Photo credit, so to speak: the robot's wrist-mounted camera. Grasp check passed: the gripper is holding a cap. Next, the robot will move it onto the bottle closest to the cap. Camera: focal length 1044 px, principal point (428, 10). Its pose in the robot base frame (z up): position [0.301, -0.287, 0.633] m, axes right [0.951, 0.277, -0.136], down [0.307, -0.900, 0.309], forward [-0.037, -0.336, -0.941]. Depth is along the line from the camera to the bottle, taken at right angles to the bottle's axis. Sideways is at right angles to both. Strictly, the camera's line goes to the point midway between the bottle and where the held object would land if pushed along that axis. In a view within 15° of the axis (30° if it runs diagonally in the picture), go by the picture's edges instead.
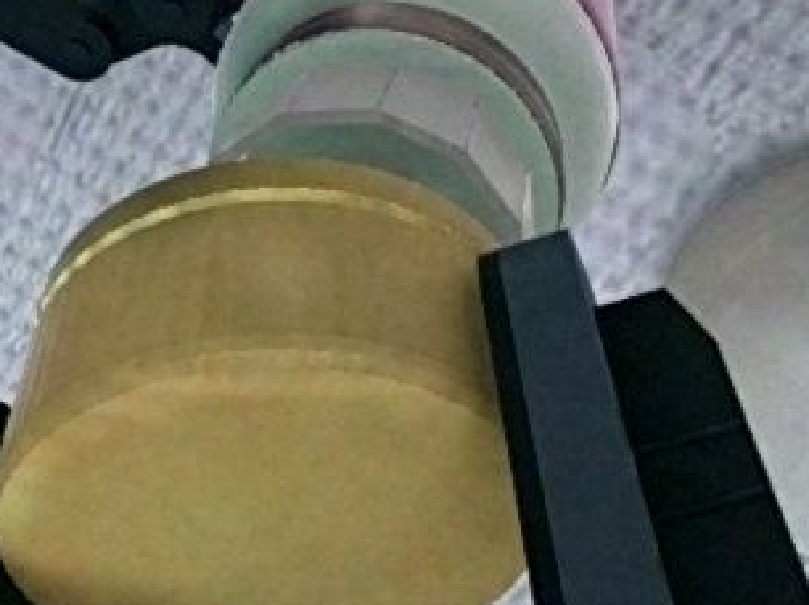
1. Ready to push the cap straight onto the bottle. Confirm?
No. Swing the cap's tail end 16° to the left and 10° toward the viewer, pivoting on its leading end. Move the cap 3.3 mm to the right and 0.7 mm away from the viewer. Then guide it straight on.
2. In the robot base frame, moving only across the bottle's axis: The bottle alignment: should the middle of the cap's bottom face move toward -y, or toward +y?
-y
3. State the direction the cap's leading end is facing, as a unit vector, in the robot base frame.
[-0.27, 0.19, -0.94]
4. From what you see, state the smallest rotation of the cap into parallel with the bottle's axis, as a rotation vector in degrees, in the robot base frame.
[-11, -16, 0]
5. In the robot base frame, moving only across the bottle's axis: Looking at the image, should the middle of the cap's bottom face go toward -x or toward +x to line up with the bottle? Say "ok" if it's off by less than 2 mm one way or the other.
+x
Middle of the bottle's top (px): (352, 272)
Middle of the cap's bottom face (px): (287, 335)
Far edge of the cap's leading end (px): (222, 472)
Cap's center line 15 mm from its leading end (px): (279, 504)
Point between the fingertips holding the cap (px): (273, 455)
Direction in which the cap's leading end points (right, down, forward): [-0.07, -0.55, 0.83]
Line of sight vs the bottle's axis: 34°
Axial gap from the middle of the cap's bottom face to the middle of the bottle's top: 13.1 mm
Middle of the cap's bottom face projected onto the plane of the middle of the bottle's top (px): (323, 253)
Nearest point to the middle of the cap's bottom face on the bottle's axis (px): (320, 357)
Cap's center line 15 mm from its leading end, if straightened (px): (231, 464)
